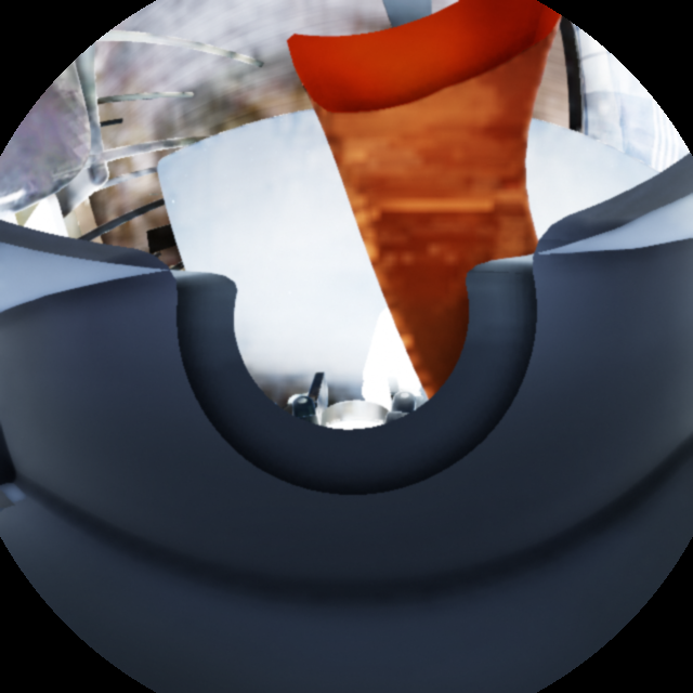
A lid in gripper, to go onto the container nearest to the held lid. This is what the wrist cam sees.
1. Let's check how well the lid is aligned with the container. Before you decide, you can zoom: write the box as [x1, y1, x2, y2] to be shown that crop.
[260, 320, 460, 520]
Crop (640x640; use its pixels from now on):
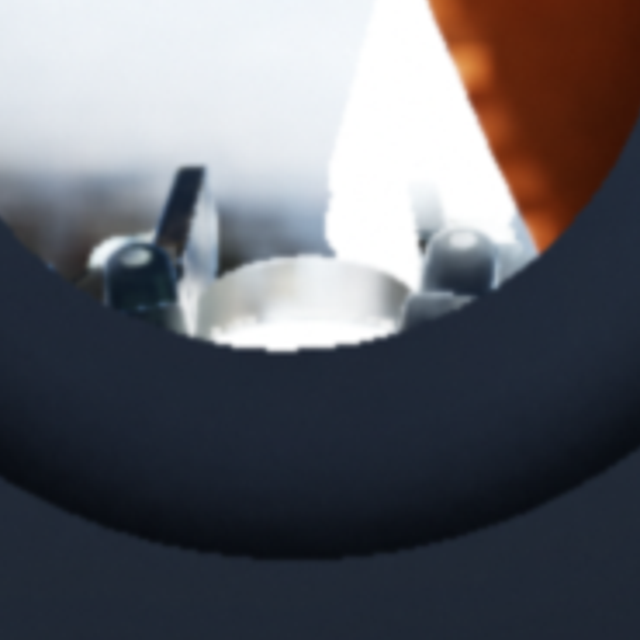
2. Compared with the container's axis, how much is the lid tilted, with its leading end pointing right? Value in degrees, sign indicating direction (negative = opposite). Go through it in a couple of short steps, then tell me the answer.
Leading end at [307, 317]
10 mm back along its center line: [307, 363]
If it were straight, that would be at [294, 360]
The difference has a component of 13.2 px right
At about 5.36 px/mm, that's 13.2 / 5.36 = 2.5 mm
Its tail end leans asin(2.5 / 10) = 14° that way, so its leading end points left
Final answer: -14
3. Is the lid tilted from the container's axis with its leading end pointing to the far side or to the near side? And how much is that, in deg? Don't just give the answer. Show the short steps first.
Leading end at [307, 317]
10 mm back along its center line: [307, 363]
If it were straight, that would be at [294, 360]
The difference has a component of 1.9 px to the far side
At about 2.71 px/mm, that's 1.9 / 2.71 = 0.7 mm
Its tail end leans asin(0.7 / 10) = 4° that way, so its leading end points to the near side
Final answer: 4° to the near side
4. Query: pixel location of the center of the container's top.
[414, 238]
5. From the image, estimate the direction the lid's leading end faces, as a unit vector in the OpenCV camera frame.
[0.01, -0.71, 0.70]
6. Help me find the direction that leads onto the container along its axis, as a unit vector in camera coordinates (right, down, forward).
[0.25, -0.63, 0.74]
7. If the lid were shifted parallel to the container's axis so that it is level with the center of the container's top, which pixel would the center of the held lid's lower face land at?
[334, 220]
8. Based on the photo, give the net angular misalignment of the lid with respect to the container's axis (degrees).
15
